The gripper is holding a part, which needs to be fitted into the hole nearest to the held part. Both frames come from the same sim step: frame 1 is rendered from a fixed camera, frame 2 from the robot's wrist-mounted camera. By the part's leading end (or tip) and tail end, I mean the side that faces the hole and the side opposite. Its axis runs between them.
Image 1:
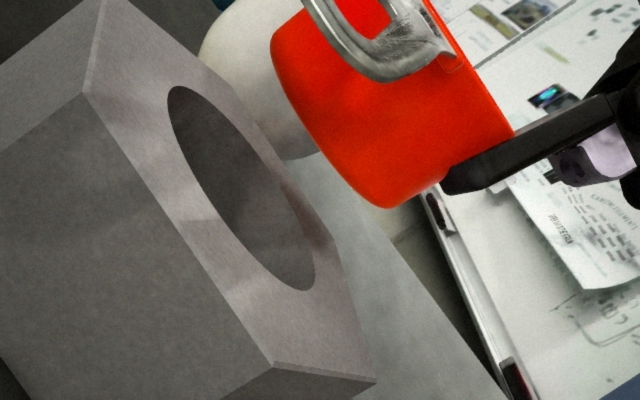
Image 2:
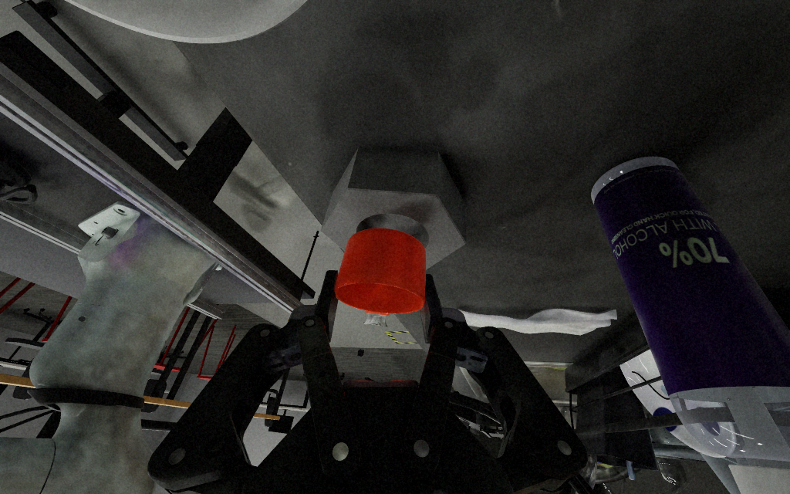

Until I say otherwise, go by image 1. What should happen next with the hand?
Swing the part's tail end 4° away from the camera, pivoting on its leading end. Move the part 1.2 mm down in the image and 17.5 mm towards the camera. Then slide it straight in.
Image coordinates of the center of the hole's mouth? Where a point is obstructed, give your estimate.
[246, 186]
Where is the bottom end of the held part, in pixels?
[329, 124]
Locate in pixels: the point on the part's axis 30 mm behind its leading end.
[434, 52]
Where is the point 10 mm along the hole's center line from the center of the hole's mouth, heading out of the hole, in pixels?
[282, 162]
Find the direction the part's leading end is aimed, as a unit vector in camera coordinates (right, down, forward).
[-0.81, 0.53, 0.27]
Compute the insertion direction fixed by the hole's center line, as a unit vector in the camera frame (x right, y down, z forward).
[-0.82, 0.54, 0.20]
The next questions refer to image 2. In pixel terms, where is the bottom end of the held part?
[386, 247]
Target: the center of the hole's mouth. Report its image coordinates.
[392, 237]
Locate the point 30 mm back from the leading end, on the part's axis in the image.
[380, 291]
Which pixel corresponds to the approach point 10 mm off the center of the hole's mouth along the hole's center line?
[390, 249]
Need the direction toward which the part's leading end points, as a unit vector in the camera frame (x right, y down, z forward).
[0.11, -0.87, 0.49]
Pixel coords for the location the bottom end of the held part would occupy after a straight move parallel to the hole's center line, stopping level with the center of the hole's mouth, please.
[390, 222]
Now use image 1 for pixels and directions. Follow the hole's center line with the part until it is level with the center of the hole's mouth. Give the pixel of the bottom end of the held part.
[259, 171]
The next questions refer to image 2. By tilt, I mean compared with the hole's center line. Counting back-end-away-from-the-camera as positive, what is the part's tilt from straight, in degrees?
4 degrees
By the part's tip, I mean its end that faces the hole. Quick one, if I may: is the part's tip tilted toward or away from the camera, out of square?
Toward
